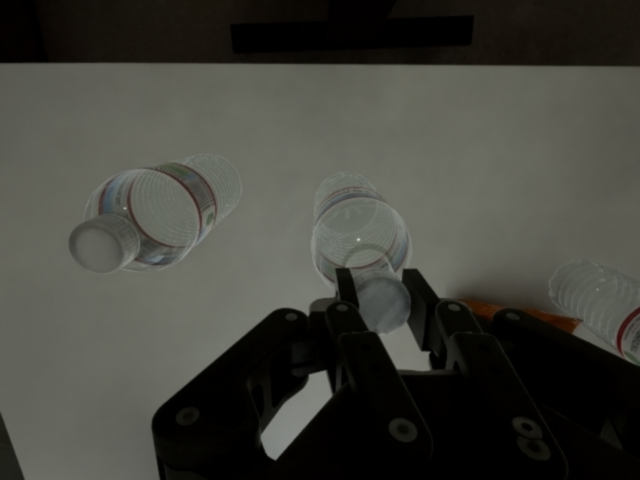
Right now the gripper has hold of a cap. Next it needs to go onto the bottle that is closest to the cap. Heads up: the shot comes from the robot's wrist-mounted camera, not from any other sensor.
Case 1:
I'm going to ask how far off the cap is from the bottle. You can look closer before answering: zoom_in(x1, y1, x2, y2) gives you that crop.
zoom_in(300, 230, 420, 350)
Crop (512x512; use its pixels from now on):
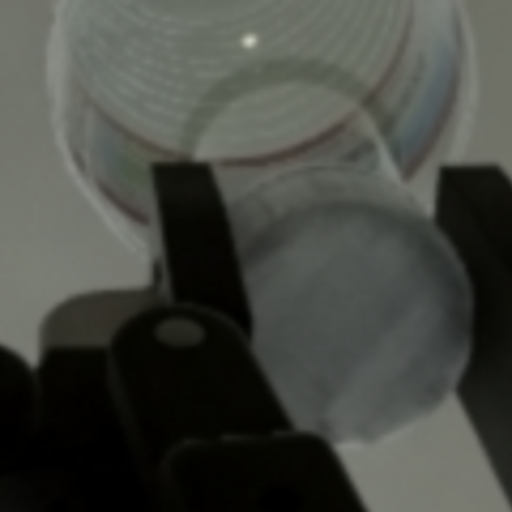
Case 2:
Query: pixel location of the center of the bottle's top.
(289, 170)
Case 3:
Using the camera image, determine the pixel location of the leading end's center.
(321, 282)
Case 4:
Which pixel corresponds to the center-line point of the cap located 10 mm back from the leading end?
(338, 312)
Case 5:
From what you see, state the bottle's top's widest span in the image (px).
232
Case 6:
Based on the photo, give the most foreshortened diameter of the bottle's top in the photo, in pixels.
210
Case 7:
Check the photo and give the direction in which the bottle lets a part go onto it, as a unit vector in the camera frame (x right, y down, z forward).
[0.00, -0.31, 0.95]
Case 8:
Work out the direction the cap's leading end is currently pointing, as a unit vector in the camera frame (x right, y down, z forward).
[-0.02, -0.17, 0.99]
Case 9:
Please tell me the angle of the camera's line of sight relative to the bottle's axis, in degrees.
24.3
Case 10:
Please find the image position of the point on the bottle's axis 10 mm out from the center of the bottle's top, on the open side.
(300, 202)
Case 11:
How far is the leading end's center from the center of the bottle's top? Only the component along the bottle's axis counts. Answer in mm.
25 mm
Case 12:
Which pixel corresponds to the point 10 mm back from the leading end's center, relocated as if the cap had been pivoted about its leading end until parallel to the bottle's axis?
(335, 325)
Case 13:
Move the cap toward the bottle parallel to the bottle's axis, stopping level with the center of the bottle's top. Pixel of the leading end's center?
(293, 192)
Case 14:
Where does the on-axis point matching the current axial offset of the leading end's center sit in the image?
(317, 256)
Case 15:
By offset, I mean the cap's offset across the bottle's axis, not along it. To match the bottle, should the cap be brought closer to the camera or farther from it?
Closer
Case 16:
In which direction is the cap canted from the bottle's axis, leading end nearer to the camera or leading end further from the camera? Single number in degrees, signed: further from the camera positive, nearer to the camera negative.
+7.7
